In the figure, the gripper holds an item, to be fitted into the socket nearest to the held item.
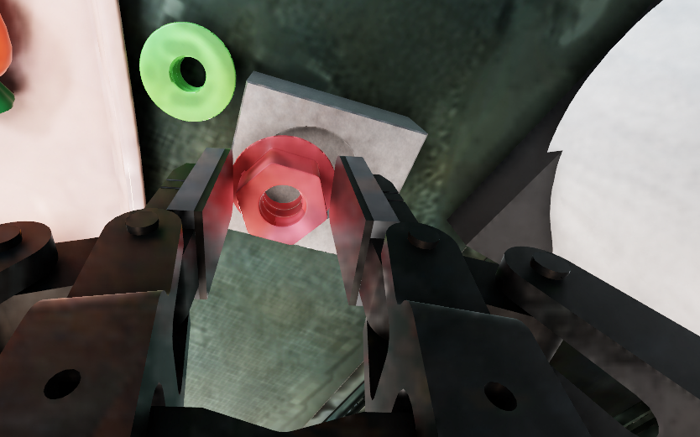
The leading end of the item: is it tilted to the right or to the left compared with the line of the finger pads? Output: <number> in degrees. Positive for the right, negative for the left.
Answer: 0
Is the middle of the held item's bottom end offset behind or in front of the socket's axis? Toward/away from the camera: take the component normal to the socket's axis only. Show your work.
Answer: Leading end at (282, 186), socket at (305, 178)
Gap along the axis ≈ 17.6 mm
Pushed straight in, it lands at (284, 164)
Its miss has a component of 14.2 px toward the viewer
Scale that way ≈ 2.53 px/mm
Offset = 14.2 / 2.53 = 5.6 mm
Final answer: In front
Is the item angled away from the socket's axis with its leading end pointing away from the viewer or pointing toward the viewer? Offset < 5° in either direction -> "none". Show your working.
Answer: Leading end at (282, 186)
10 mm back along its center line: (282, 201)
If it were straight, that would be at (282, 201)
The difference has a component of 0.4 px toward the viewer
At about 3.07 px/mm, that's 0.4 / 3.07 = 0.1 mm
Its tail end leans asin(0.1 / 10) = 1° that way, so its leading end points away from the viewer
Final answer: none
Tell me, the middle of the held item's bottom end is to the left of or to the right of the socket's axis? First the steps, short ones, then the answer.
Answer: Leading end at (282, 186), socket at (305, 178)
Gap along the axis ≈ 17.6 mm
Pushed straight in, it lands at (284, 164)
Its miss has a component of 21.2 px to the left
Scale that way ≈ 2.76 px/mm
Offset = 21.2 / 2.76 = 7.7 mm
Final answer: Left
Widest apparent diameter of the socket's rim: 107 px
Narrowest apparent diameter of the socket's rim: 97 px
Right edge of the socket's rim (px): (359, 177)
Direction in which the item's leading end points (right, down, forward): [-0.01, -0.43, 0.90]
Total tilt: 1°
